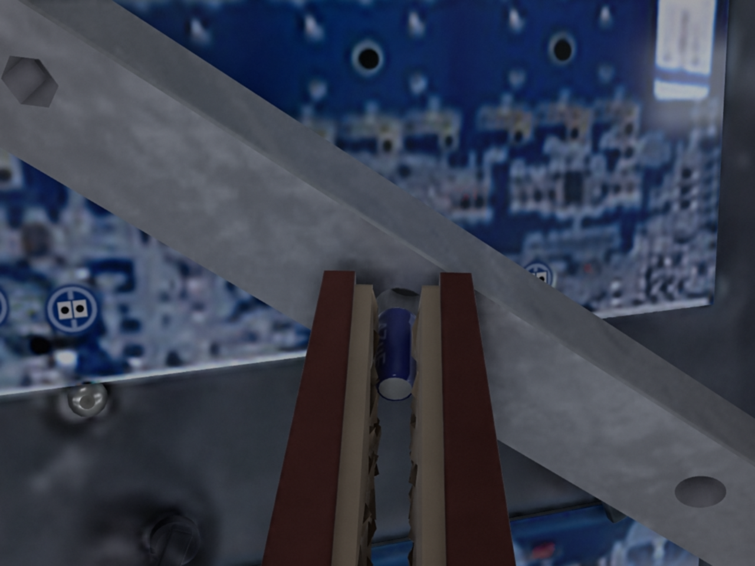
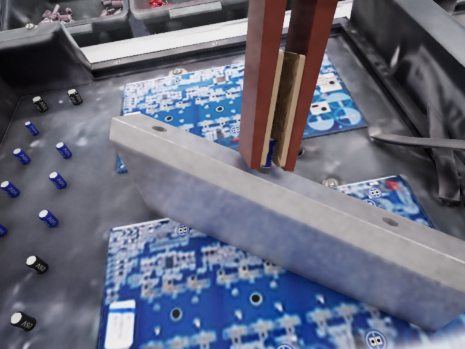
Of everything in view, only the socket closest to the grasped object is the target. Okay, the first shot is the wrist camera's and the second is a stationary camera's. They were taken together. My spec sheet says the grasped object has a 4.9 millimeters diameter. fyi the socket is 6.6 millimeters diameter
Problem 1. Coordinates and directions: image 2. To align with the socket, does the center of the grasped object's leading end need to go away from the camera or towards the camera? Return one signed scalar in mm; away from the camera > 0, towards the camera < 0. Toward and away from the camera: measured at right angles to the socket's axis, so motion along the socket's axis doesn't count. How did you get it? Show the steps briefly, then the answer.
Image 2: leading end at [264, 166], socket at [262, 170]
Image 1: leading end at [397, 319], socket at [401, 309]
Let g be the gap along the axis, d the offset away from image 2's camera, and s the offset to the right in image 2
s ≈ 0.2 mm
In image 2 it looks 1.8 mm out along the axis: 0.94 g + 0.34 d = 1.8
In image 1 it looks 1.3 mm out along the axis: 0.65 g + 0.74 d - 0.16 s = 1.3
Solving: g = 1.9 mm, d = 0.2 mm
Answer: -0.2
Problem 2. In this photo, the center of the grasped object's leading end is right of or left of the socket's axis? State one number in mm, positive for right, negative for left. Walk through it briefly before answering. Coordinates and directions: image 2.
Leading end at [264, 166], socket at [262, 170]
Gap along the axis ≈ 1.9 mm
Pushed straight in, it lands at [263, 170]
Its miss has a component of 0.5 px right
Scale that way ≈ 2.57 px/mm
Offset = 0.5 / 2.57 = 0.2 mm
Answer: 0.2
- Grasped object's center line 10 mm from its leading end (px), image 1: [395, 382]
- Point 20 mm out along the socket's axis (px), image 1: [374, 432]
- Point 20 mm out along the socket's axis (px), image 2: [278, 121]
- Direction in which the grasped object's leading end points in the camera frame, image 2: [-0.13, 0.93, 0.34]
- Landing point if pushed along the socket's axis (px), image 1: [399, 309]
